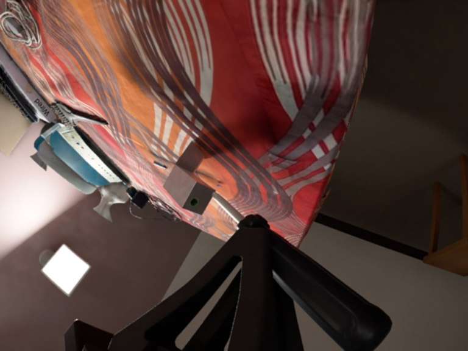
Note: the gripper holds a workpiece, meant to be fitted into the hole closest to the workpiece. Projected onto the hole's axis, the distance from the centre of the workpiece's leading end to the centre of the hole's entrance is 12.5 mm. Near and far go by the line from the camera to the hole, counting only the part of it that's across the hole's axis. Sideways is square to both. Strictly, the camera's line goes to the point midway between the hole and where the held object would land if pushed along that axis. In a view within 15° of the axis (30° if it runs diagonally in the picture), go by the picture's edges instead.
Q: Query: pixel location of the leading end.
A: [213, 193]
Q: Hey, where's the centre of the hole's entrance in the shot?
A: [194, 202]
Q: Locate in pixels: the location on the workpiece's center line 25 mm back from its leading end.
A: [230, 210]
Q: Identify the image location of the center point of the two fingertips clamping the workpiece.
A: [262, 238]
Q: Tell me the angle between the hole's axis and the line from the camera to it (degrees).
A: 38.6
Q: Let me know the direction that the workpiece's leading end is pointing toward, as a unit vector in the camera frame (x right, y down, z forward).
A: [-0.47, -0.32, 0.82]
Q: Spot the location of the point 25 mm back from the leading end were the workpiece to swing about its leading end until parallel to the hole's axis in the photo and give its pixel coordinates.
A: [235, 210]
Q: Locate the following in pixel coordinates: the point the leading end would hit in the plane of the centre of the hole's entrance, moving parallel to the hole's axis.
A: [204, 185]
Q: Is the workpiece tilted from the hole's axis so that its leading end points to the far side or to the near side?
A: far side
